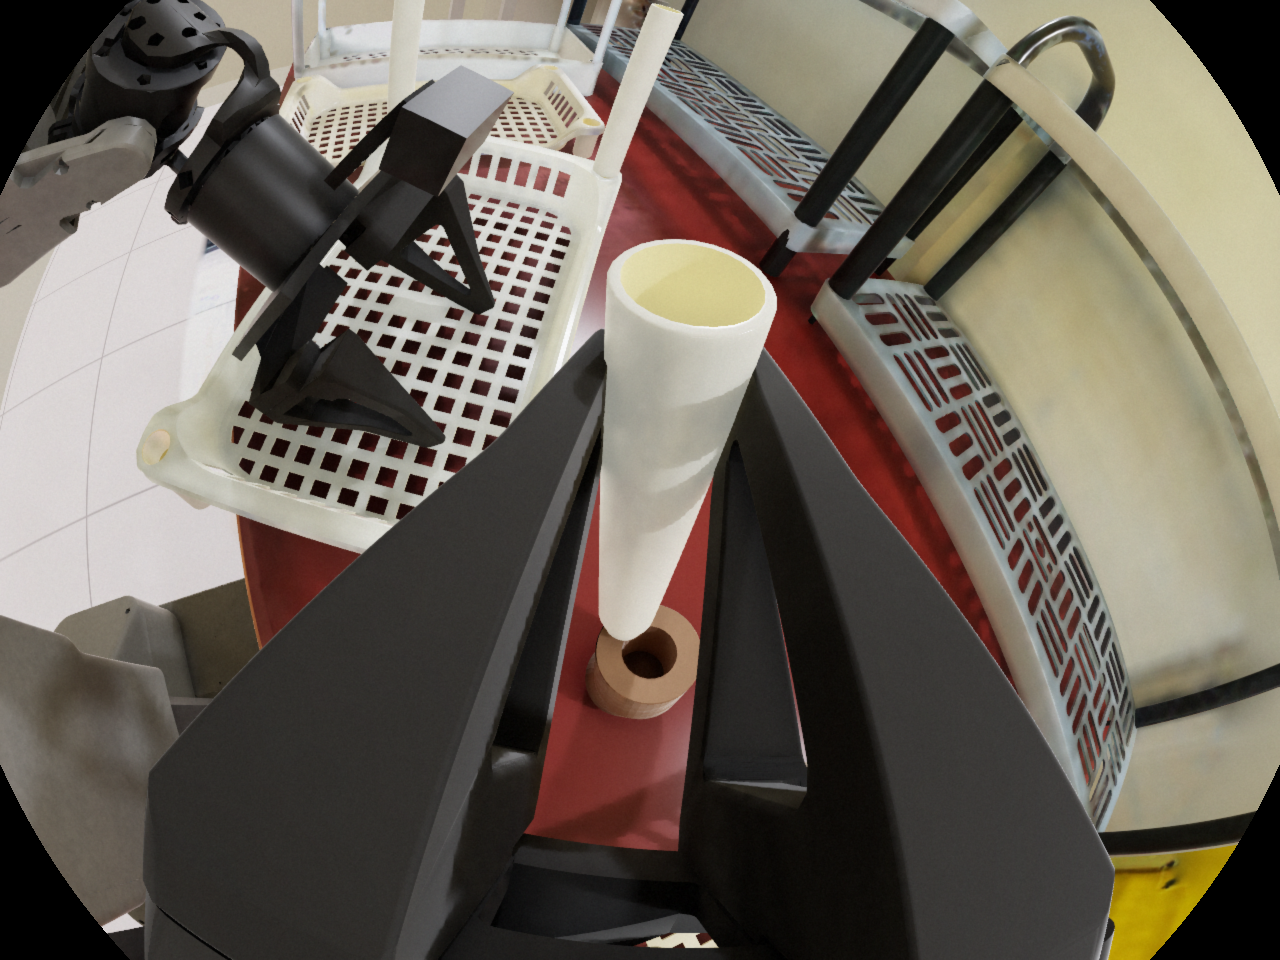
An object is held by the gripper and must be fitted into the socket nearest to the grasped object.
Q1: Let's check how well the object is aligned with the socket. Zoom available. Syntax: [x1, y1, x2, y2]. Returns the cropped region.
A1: [520, 500, 760, 740]
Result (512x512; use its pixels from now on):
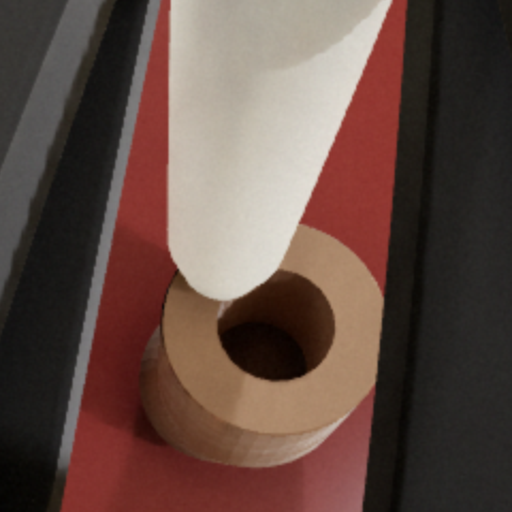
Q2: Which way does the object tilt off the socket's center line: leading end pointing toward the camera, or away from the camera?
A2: away
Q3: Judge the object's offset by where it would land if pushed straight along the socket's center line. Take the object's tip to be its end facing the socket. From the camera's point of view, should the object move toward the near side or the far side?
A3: Toward the near side.
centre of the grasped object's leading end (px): (222, 258)
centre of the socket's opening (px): (276, 324)
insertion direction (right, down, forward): [-0.10, 0.59, 0.80]
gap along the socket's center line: 2.1 mm
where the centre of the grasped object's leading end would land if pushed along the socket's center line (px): (221, 262)
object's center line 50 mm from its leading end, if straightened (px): (250, 128)
